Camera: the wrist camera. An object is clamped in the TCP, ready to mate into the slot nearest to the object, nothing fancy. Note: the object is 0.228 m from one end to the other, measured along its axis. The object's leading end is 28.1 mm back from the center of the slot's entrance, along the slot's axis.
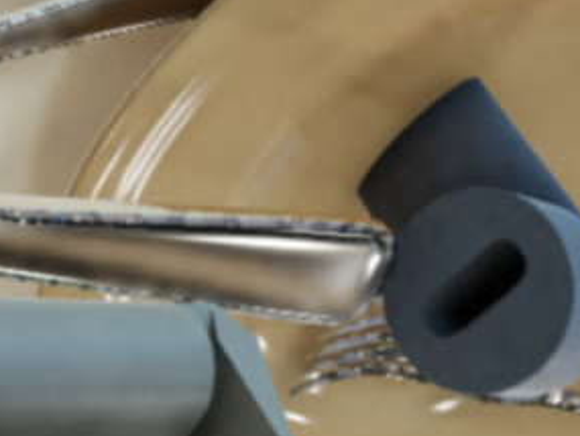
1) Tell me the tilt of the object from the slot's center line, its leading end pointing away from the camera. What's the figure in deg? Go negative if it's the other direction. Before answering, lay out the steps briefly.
If it were straight, the object would be seen about 31° from end-on
It's seen about 43° from end-on
Its tail end leans 43 - 31 = 12° away from the camera, so its leading end points towards the camera
Final answer: -12

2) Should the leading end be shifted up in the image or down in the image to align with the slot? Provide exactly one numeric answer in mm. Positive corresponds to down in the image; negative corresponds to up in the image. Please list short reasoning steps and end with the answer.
Leading end at [384, 275], slot at [472, 290]
Gap along the axis ≈ 28.1 mm
Pushed straight in, it lands at [464, 288]
Its miss has a component of 0.7 px up in the image
Scale that way ≈ 5.53 px/mm
Offset = 0.7 / 5.53 = 0.1 mm
Final answer: 0.1

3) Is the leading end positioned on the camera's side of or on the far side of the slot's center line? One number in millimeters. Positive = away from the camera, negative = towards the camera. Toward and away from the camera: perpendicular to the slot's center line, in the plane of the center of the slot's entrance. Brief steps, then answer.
Leading end at [384, 275], slot at [472, 290]
Gap along the axis ≈ 28.1 mm
Pushed straight in, it lands at [464, 288]
Its miss has a component of 8.6 px away from the camera
Scale that way ≈ 5.16 px/mm
Offset = 8.6 / 5.16 = 1.7 mm
Final answer: 1.7

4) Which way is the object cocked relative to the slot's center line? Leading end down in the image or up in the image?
up

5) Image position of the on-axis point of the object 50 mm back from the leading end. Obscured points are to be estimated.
[137, 250]

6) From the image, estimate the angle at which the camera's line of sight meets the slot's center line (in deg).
27°

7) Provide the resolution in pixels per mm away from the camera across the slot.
5.2

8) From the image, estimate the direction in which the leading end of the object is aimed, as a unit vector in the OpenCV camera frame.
[0.82, 0.11, 0.56]

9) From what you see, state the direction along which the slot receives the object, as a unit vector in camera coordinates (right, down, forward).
[0.69, 0.12, 0.72]

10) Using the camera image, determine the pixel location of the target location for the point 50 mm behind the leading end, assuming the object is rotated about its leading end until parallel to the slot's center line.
[190, 246]

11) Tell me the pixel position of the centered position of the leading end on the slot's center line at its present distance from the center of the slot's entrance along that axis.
[392, 278]
